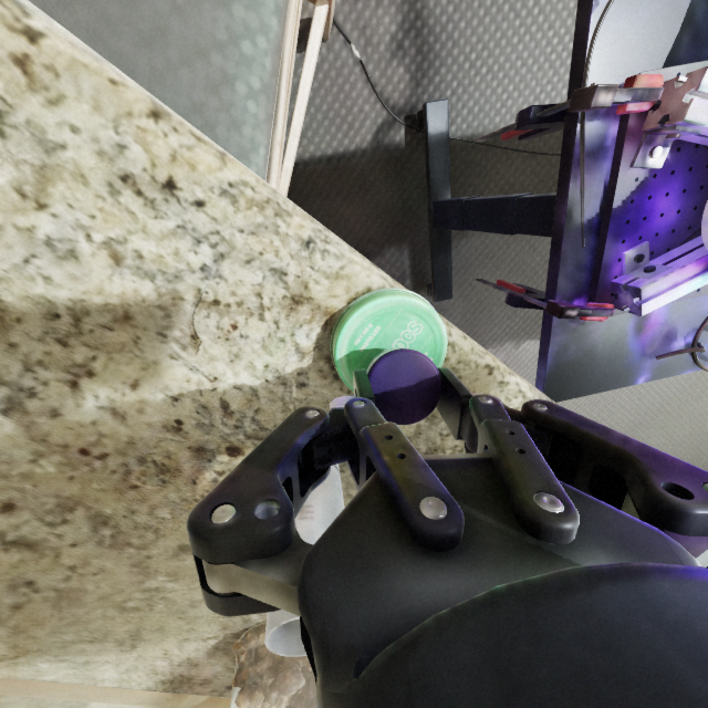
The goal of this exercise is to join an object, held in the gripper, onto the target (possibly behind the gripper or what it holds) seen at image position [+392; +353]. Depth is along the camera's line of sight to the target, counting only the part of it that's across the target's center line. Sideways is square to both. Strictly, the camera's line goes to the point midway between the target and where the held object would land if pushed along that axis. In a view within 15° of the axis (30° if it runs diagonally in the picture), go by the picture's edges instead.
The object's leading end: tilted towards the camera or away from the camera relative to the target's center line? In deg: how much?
22 deg away
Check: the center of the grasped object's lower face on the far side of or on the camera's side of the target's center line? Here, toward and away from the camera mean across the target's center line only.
Far side
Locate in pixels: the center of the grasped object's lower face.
(399, 383)
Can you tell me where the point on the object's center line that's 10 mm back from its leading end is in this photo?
(402, 386)
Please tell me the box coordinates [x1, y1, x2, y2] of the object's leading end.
[363, 347, 434, 418]
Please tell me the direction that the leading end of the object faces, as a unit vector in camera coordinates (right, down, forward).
[-0.05, -0.06, 1.00]
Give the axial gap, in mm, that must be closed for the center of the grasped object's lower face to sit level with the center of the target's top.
18.0 mm
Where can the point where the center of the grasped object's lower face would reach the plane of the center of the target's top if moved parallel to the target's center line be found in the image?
(391, 368)
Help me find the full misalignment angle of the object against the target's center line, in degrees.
22
